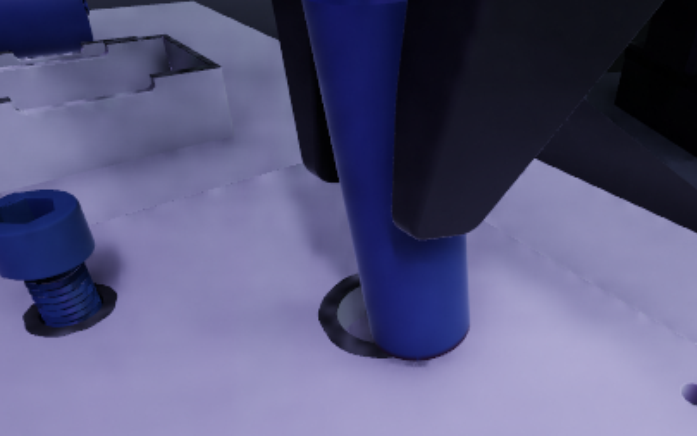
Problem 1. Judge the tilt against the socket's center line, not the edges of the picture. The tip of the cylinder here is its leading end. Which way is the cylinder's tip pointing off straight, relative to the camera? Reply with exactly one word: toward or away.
away
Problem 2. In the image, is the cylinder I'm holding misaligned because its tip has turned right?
Yes
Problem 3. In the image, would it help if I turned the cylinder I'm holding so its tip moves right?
No
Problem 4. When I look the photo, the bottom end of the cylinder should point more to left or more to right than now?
left
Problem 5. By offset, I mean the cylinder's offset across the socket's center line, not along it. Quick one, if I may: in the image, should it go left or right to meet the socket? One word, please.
left
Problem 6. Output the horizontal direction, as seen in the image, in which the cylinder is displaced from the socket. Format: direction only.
right
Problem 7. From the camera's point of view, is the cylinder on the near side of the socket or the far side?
The near side.
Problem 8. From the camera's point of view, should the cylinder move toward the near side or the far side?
Toward the far side.
